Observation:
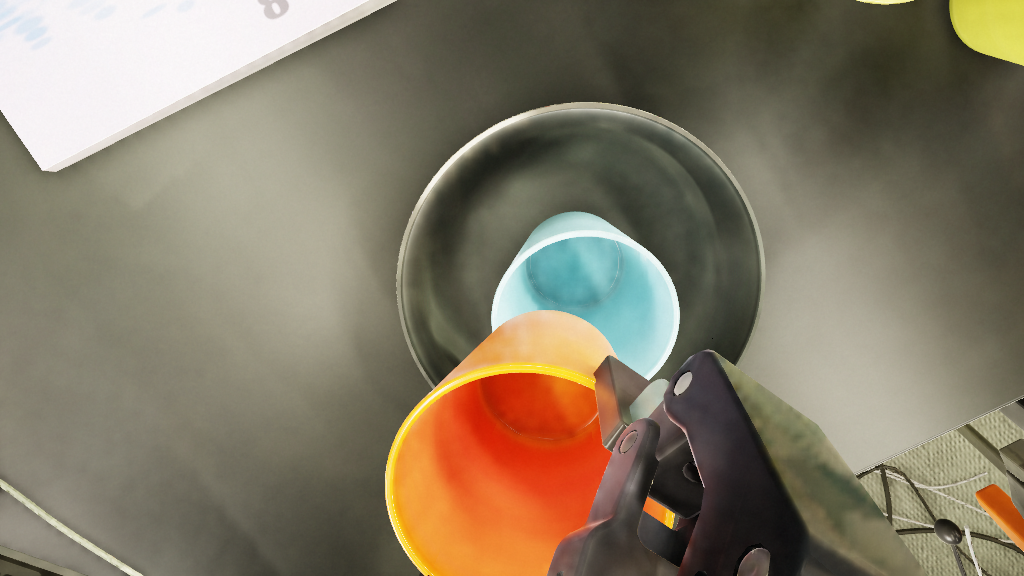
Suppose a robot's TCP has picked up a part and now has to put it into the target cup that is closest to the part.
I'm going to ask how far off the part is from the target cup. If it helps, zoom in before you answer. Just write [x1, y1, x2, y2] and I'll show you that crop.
[310, 140, 740, 570]
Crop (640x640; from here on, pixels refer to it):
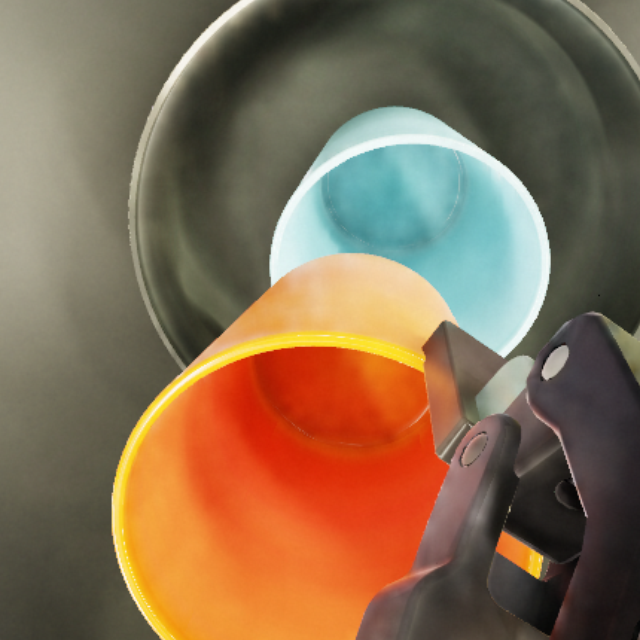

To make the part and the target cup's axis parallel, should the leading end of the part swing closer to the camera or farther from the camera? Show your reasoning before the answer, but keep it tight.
If it were straight, the part would be seen about 27° from end-on
It's seen about 23° from end-on
Its tail end leans 27 - 23 = 4° closer to the camera, so its leading end points farther from the camera
=> closer

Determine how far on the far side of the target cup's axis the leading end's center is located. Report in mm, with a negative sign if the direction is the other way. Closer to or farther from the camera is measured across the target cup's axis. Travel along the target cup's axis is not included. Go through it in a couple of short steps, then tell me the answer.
Leading end at (353, 353), target cup at (409, 270)
Gap along the axis ≈ 30.4 mm
Pushed straight in, it lands at (351, 304)
Its miss has a component of 28.0 px farther from the camera
Scale that way ≈ 3.27 px/mm
Offset = 28.0 / 3.27 = 8.6 mm
=> 8.6

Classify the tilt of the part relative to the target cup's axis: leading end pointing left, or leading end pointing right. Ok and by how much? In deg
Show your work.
Leading end at (353, 353)
50 mm back along its center line: (337, 446)
If it were straight, that would be at (357, 461)
The difference has a component of 18.4 px left
At about 4.75 px/mm, that's 18.4 / 4.75 = 3.9 mm
Its tail end leans asin(3.9 / 50) = 4° that way, so its leading end points right
=> right, 4°

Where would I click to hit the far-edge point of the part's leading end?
(364, 449)

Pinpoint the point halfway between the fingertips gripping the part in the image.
(342, 492)

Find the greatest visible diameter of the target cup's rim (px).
264 px

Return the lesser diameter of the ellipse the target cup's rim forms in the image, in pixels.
241 px

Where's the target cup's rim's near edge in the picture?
(396, 143)

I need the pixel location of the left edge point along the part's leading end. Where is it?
(248, 360)

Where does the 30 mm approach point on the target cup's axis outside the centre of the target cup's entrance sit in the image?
(417, 315)
